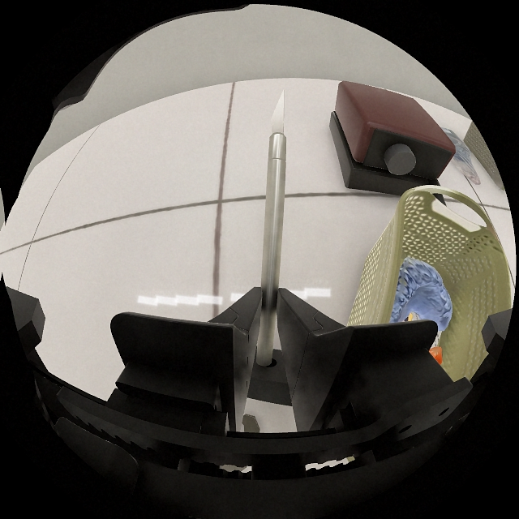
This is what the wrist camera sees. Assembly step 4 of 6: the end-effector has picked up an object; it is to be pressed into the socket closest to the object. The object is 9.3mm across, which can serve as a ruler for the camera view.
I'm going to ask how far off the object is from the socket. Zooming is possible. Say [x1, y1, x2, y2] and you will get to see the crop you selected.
[220, 310, 320, 410]
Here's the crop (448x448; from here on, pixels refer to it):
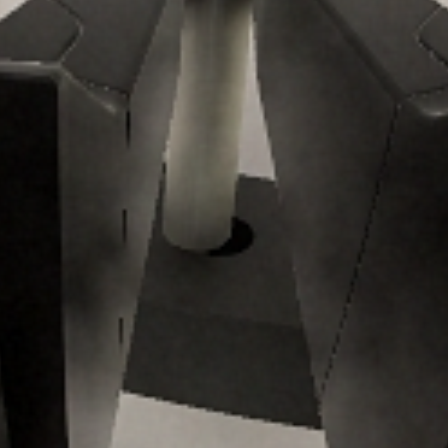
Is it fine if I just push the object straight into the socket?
Not yet. Move the object 2.9 mm to the right and 2.7 mm further from the camera. Then slide it straight in.
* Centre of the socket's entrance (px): [217, 234]
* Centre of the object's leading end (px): [196, 235]
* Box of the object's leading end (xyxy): [162, 215, 229, 255]
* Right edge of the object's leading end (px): [230, 237]
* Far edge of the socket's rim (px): [219, 213]
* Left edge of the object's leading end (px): [162, 232]
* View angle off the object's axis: 52 degrees
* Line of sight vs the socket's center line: 54 degrees
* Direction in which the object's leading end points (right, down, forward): [-0.05, 0.98, 0.16]
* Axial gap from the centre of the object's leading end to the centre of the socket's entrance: 1.4 mm
